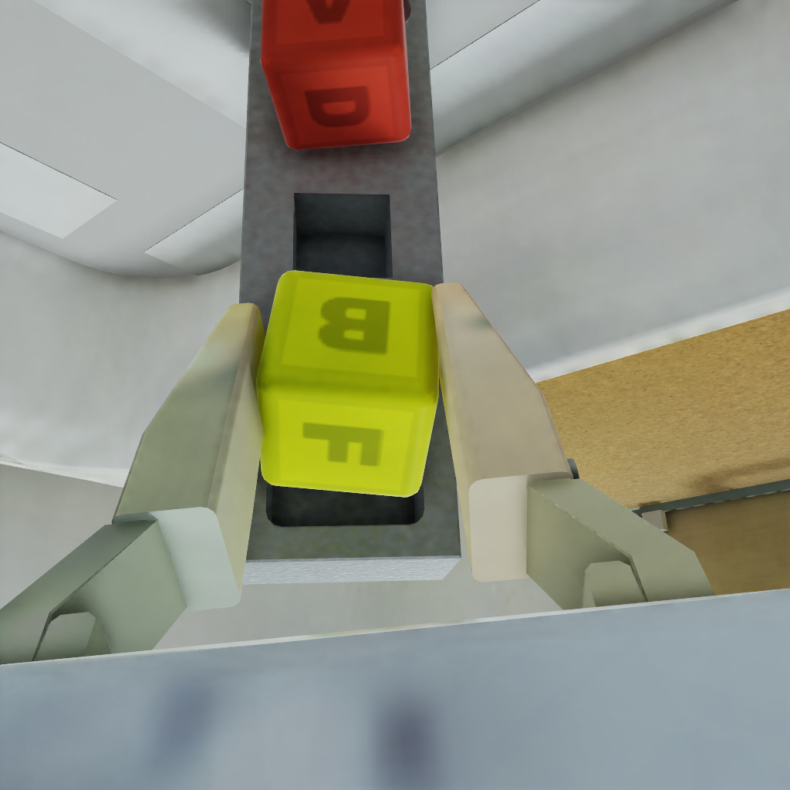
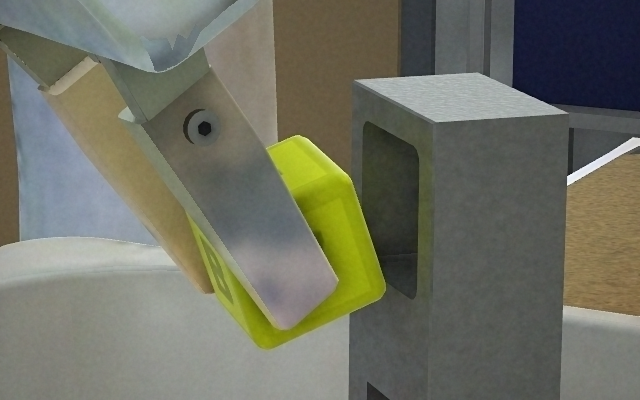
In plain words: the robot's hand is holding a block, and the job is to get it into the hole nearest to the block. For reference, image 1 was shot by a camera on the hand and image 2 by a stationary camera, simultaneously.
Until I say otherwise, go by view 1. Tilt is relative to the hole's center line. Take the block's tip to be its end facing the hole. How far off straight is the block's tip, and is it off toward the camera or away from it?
21°, toward the camera

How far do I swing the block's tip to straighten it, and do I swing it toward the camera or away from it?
21°, away from the camera

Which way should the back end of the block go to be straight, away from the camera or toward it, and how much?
Toward the camera, 21 degrees.

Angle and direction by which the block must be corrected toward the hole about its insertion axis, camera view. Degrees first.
6° counterclockwise

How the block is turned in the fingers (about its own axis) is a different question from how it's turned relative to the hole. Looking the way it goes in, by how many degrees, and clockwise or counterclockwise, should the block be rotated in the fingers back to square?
It should be rotated 6° counterclockwise back to square.

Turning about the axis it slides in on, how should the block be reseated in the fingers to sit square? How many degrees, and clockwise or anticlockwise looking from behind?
6 degrees anticlockwise
